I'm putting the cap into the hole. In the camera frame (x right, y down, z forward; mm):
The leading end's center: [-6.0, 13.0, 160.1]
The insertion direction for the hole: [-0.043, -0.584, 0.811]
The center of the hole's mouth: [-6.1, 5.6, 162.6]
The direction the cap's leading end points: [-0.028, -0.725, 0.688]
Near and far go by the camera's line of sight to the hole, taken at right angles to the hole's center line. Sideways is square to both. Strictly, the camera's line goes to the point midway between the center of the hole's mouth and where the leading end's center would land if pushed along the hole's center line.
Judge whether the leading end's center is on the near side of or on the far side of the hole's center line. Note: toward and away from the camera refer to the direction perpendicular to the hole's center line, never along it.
far side
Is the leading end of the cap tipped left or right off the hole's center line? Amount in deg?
0.7 degrees right
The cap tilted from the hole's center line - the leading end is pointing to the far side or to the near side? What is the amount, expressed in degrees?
10.7 degrees to the near side
